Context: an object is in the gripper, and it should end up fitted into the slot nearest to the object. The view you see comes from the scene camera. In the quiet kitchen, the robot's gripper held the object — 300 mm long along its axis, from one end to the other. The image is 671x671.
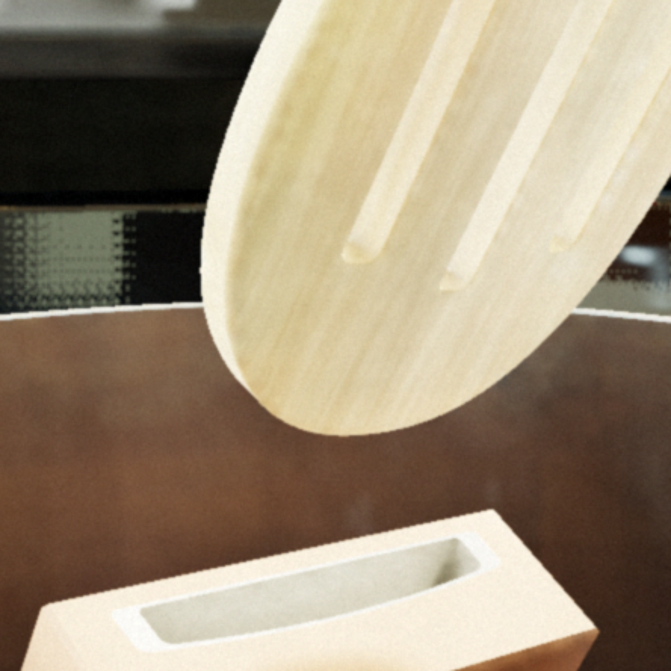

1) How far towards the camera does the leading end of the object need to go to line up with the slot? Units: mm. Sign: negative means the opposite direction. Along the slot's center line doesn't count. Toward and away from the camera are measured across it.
3
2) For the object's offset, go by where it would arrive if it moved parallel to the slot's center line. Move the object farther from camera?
No
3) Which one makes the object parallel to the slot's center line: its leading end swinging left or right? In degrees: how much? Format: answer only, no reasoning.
0.3° right
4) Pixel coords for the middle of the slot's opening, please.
[327, 591]
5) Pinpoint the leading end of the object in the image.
[365, 422]
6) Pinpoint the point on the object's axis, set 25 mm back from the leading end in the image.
[446, 238]
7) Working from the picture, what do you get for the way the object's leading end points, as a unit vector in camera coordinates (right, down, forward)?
[-0.36, 0.78, 0.52]
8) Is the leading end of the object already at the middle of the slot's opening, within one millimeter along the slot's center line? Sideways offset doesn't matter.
no
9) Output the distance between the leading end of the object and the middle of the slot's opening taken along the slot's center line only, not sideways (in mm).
22
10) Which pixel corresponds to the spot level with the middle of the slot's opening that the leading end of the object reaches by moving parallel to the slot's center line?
[303, 564]
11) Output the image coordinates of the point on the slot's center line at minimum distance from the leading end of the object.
[391, 449]
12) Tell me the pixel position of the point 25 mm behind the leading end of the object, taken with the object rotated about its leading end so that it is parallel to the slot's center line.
[445, 238]
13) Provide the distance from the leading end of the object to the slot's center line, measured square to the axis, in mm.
5
